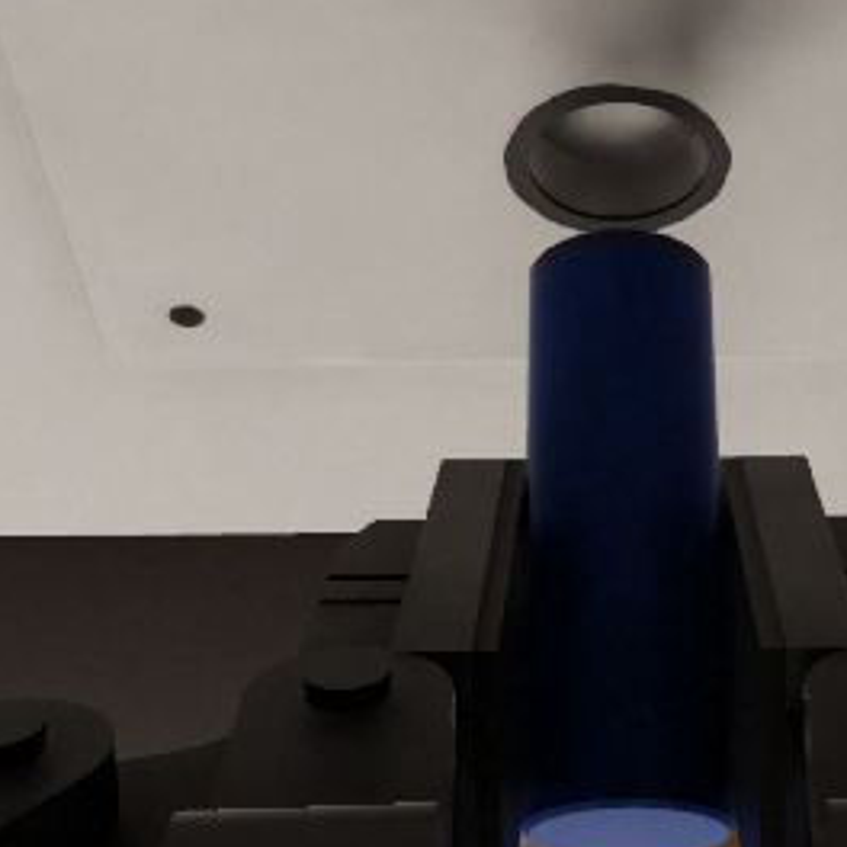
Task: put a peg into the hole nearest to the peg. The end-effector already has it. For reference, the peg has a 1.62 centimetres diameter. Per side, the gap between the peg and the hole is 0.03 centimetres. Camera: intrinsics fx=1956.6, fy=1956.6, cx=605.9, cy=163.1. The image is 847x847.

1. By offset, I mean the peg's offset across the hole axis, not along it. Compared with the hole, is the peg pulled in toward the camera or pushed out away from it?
Pulled in
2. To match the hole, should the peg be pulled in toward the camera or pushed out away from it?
Pushed out
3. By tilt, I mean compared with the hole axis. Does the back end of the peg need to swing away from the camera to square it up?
No
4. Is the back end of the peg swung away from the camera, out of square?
Yes
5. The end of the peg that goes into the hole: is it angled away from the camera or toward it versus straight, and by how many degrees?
Toward the camera, 8°
